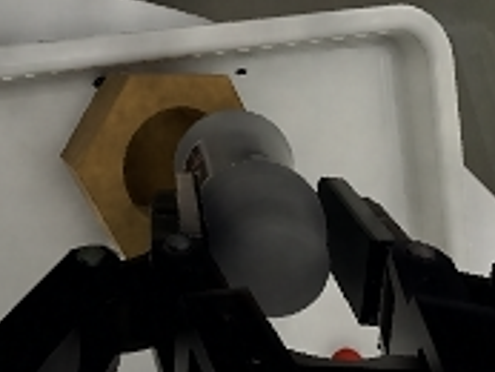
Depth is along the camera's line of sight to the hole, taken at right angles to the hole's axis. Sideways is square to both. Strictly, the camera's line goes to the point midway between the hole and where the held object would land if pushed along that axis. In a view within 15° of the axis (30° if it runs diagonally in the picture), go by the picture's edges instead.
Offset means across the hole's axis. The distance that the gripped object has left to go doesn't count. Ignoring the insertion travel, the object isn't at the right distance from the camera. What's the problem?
It's too far from the camera.

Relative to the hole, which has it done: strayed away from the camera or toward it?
away

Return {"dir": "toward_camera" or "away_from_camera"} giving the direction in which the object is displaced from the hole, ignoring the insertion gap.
{"dir": "away_from_camera"}

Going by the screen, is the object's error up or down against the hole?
The error is up on the screen.

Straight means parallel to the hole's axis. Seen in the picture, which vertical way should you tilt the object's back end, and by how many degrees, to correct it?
Up, 17.7°

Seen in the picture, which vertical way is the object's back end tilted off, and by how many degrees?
Down, 17.7°

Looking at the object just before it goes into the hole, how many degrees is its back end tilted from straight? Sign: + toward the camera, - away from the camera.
+13.1°

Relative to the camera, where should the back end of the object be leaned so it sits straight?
Away from the camera
